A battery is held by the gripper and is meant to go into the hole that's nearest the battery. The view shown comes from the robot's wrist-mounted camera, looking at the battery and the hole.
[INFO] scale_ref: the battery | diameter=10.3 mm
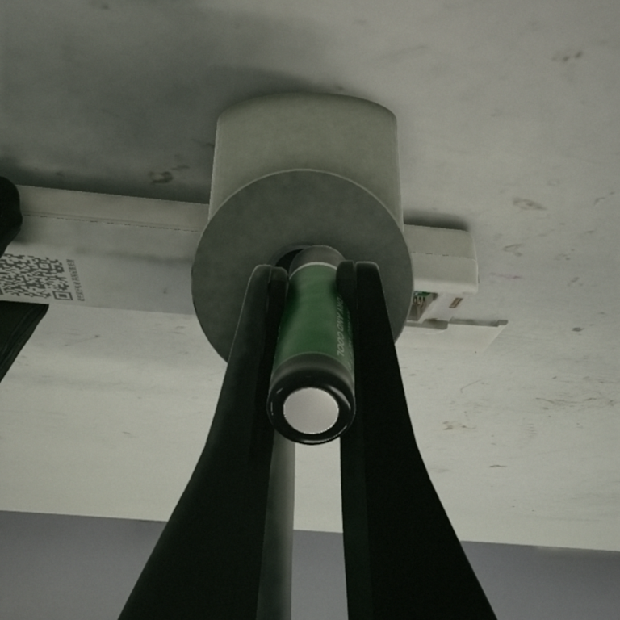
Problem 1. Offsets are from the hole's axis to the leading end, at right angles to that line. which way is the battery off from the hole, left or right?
right
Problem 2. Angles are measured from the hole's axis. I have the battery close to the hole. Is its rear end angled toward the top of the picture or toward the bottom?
Bottom
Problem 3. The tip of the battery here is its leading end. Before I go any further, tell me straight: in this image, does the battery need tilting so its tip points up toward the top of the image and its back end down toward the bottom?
No
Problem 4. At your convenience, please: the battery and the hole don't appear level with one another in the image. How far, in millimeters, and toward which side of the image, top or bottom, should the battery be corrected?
Toward the bottom, 1.8 mm
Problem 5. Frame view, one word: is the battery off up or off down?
up
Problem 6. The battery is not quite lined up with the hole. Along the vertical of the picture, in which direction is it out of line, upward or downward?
Upward
